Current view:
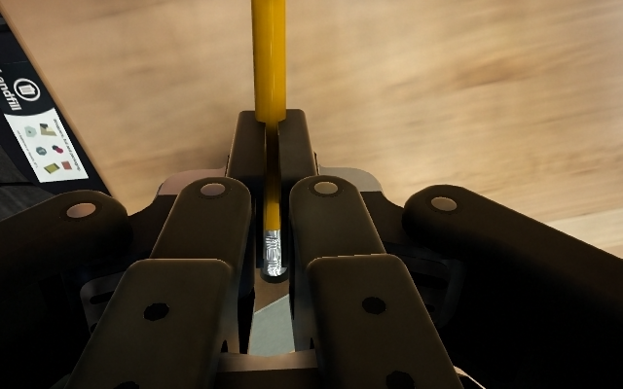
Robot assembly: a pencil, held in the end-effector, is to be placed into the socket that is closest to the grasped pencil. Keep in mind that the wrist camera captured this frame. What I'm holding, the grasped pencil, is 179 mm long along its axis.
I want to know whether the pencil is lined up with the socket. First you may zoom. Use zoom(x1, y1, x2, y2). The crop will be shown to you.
zoom(190, 180, 340, 330)
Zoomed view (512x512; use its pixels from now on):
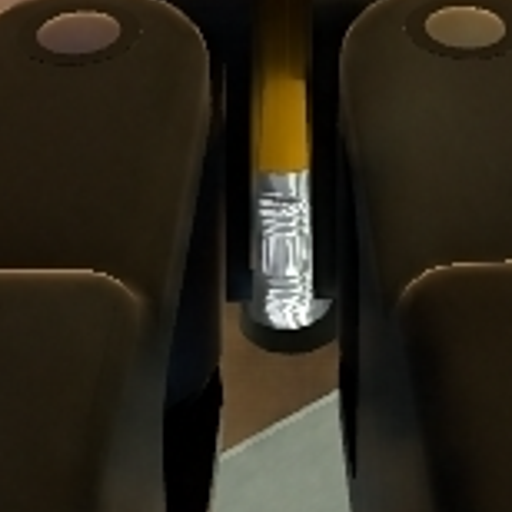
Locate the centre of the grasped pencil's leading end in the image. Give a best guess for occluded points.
[285, 303]
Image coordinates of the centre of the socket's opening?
[297, 307]
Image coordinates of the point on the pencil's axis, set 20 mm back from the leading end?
[281, 99]
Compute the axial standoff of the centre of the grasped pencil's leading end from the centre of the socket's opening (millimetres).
5 mm
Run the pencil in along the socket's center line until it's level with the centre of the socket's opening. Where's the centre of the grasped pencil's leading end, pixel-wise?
[295, 340]
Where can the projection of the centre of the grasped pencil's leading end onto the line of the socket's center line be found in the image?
[287, 270]
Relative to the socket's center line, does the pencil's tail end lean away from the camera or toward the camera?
away
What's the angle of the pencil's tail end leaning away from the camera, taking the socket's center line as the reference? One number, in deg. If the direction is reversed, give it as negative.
6
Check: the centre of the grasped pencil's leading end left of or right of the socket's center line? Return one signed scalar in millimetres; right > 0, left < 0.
-1
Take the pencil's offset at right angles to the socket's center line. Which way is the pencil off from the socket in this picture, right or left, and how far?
Left, 1 mm
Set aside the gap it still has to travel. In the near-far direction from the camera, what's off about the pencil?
It's too near the camera.
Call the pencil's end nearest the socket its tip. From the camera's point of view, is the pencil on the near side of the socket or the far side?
The near side.
